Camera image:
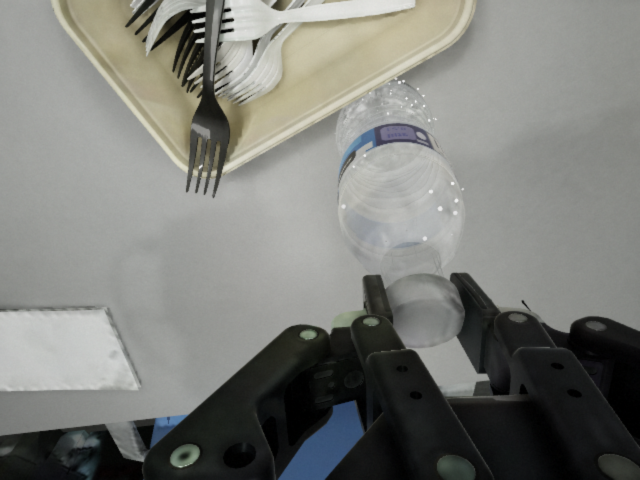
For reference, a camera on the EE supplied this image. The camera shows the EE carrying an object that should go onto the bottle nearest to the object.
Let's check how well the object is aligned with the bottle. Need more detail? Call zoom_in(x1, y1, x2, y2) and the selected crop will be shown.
zoom_in(360, 220, 500, 360)
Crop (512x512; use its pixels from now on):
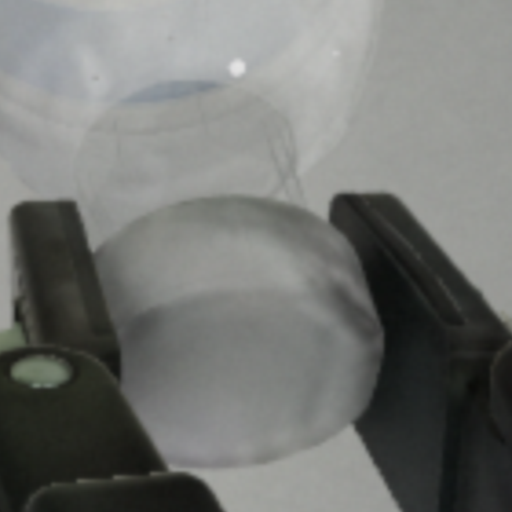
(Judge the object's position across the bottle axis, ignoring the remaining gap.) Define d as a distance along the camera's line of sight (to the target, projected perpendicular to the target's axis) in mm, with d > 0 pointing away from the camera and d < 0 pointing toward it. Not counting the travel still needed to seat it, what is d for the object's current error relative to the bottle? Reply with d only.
2
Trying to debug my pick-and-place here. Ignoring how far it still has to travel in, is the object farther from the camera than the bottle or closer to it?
Farther
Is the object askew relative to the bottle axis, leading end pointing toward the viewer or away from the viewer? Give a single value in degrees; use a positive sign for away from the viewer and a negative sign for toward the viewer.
-7
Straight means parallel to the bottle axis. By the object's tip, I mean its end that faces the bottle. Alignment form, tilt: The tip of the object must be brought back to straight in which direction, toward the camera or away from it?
The tip must be brought back 7° away from the camera.
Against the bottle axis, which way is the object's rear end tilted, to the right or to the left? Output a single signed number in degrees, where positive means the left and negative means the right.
-1
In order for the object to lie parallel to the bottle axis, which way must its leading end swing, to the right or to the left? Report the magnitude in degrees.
Right, 1°
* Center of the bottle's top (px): (195, 221)
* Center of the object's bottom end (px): (212, 291)
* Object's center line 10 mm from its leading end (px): (230, 368)
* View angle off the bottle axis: 40°
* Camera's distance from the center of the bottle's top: 17.1 cm
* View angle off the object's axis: 50°
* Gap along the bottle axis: 9 mm
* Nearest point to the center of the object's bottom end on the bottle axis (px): (206, 277)
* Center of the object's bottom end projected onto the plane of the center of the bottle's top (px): (201, 235)
